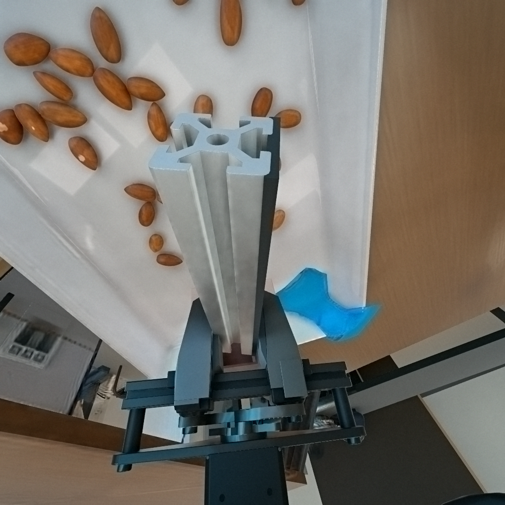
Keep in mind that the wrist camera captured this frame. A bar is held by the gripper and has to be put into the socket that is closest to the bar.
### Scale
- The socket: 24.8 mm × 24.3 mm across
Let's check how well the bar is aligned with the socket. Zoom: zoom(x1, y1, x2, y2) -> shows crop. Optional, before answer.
zoom(160, 220, 320, 380)
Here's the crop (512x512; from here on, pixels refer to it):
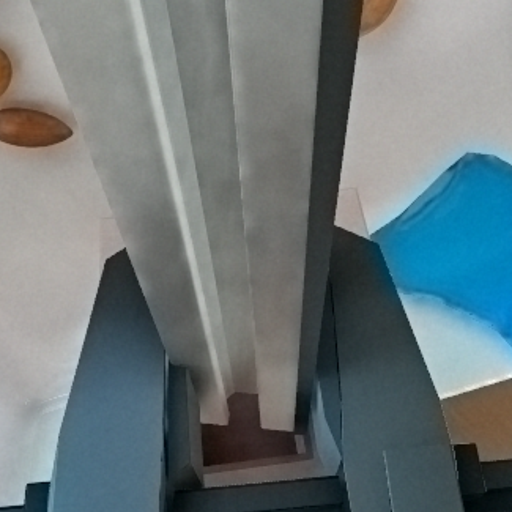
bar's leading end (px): [254, 371]
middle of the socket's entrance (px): [236, 400]
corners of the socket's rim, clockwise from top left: [172, 352], [286, 335], [305, 452], [179, 473]
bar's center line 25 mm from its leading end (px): [250, 326]
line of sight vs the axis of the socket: 19 degrees
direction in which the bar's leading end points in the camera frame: [-0.02, 0.59, 0.81]

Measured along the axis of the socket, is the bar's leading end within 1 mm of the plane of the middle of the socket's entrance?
no
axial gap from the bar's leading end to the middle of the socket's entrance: 0.015 m
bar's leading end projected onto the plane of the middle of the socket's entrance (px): [255, 399]

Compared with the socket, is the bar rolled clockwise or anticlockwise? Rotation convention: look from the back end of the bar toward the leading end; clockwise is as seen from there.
clockwise

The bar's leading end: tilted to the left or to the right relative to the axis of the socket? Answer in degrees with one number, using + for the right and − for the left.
1

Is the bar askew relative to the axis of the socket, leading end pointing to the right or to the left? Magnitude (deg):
1 degree right

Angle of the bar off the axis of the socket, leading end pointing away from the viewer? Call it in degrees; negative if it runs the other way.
4

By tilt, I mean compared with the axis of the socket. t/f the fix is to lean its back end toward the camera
false

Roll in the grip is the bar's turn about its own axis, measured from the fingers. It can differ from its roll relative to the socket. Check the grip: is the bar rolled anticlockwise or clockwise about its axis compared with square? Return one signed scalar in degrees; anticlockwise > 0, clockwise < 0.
-10
